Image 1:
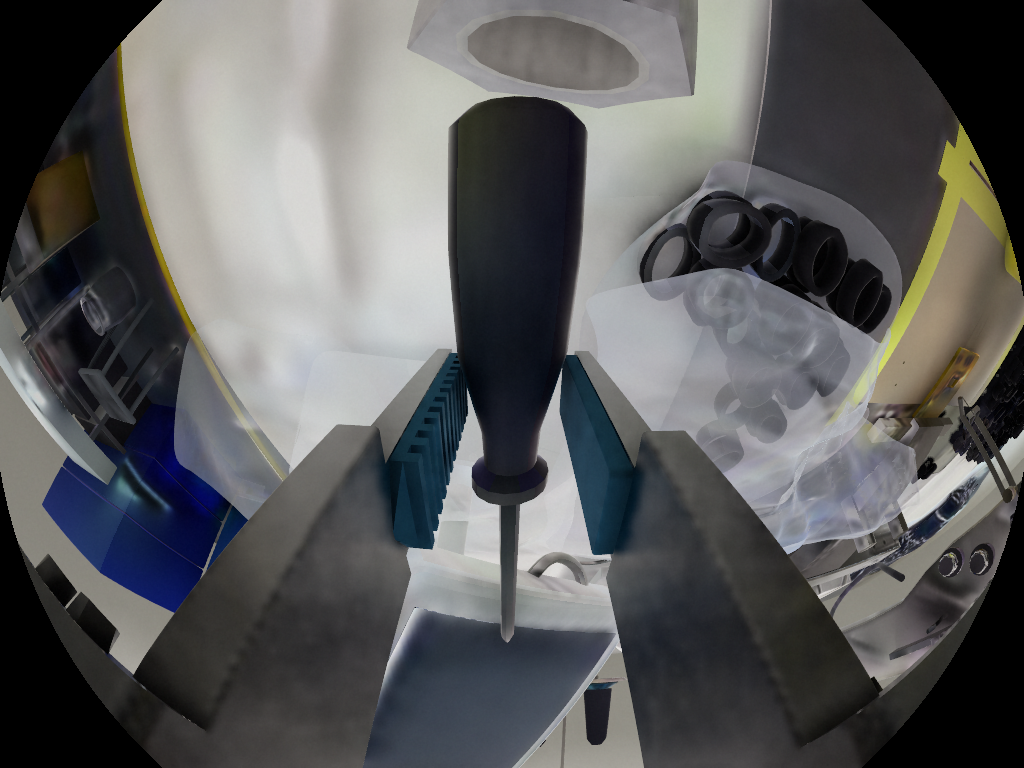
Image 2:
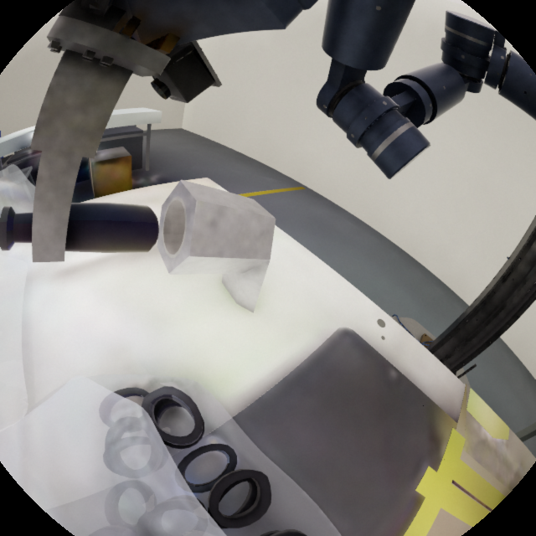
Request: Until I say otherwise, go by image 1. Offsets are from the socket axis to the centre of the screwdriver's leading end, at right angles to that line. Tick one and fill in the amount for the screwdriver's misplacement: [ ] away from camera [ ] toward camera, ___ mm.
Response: Away from camera, 6.1 mm
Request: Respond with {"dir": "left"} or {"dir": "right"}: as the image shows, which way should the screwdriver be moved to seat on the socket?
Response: {"dir": "right"}
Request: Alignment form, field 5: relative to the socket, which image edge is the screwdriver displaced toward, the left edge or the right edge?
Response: Left edge
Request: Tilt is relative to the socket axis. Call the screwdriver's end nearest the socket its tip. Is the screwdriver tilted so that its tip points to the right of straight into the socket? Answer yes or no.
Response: no
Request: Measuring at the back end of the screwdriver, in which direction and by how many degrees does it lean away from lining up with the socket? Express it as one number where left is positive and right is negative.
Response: -7°
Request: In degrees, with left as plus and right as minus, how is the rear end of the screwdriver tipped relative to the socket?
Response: -7°
